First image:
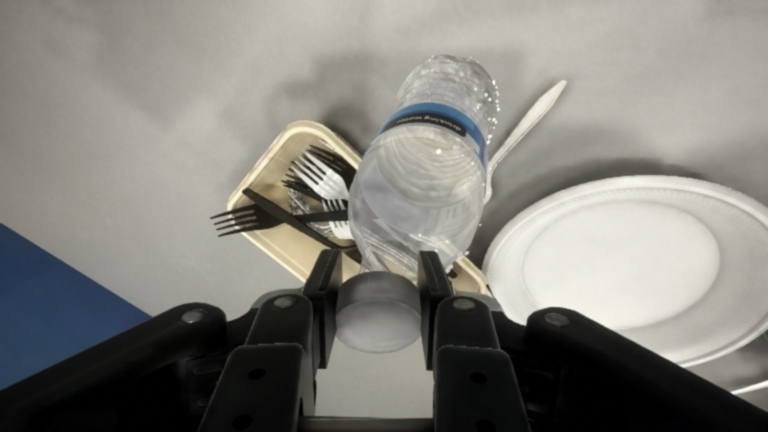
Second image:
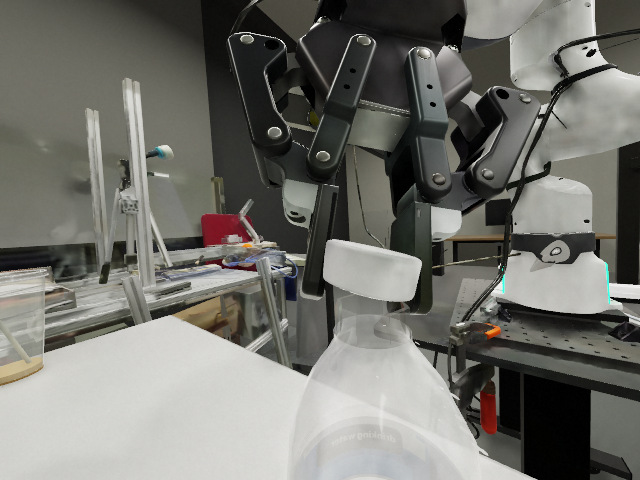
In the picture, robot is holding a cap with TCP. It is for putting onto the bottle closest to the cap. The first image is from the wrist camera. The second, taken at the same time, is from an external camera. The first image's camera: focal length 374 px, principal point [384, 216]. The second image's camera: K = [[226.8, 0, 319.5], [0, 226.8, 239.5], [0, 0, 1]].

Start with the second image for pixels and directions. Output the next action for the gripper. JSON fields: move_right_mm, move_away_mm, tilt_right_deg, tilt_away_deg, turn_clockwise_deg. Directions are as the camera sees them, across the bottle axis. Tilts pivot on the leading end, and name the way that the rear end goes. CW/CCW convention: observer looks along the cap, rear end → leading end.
{"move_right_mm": 1.5, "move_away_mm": 2.1, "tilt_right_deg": -15, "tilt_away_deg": -2, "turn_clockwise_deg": 0}
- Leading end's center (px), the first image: [378, 299]
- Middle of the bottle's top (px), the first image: [388, 283]
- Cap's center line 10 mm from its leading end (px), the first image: [378, 323]
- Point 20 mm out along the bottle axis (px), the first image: [372, 329]
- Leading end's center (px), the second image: [364, 284]
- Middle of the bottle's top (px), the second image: [369, 302]
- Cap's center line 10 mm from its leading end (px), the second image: [371, 254]
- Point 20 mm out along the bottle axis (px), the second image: [367, 242]
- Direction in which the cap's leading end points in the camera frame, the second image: [-0.20, 0.98, 0.07]
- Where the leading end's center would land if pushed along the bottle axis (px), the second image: [365, 304]
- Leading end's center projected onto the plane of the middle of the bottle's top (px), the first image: [382, 285]
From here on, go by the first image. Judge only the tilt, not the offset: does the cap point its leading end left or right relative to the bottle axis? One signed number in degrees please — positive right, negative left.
-14.7
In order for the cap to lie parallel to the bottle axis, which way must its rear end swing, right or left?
Left
